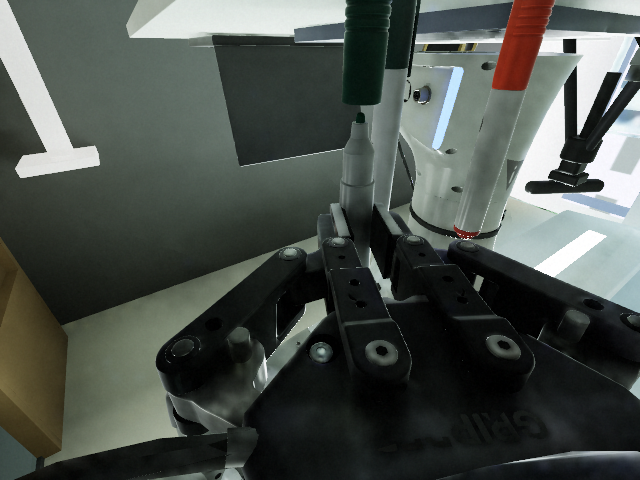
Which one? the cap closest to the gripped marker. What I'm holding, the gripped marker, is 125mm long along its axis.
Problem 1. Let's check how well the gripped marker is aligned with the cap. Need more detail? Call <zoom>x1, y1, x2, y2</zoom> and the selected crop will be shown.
<zoom>300, 80, 410, 190</zoom>
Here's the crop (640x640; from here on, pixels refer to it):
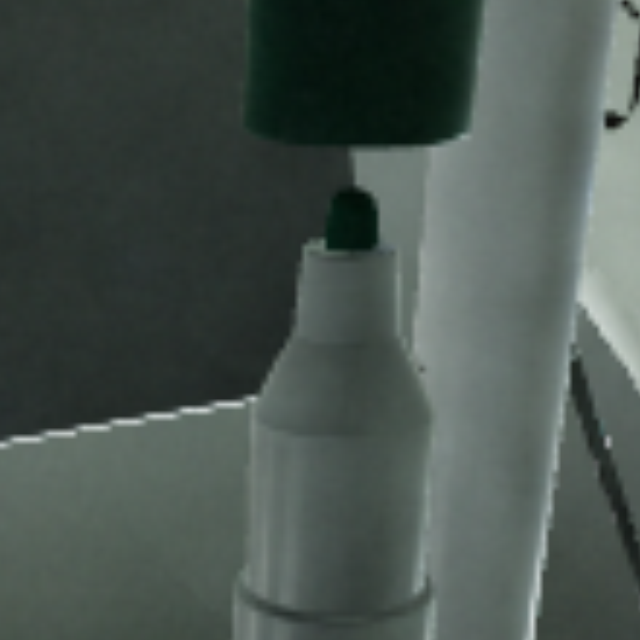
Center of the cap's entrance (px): x=356, y=129
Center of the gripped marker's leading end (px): x=353, y=188
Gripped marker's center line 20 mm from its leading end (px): x=341, y=461
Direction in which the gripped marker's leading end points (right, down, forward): [-0.02, -0.84, -0.53]
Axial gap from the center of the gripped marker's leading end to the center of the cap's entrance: 4.2 mm
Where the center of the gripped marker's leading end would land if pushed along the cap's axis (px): x=357, y=124
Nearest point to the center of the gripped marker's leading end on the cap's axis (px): x=352, y=194
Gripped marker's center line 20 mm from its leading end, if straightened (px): x=338, y=461

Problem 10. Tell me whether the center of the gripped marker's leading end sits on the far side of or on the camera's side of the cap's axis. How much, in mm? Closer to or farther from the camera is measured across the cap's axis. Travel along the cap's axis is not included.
Hard to tell from this view: somewhere between 0.0 mm and 12.0 mm to the far side. A closer look or another angle would help.
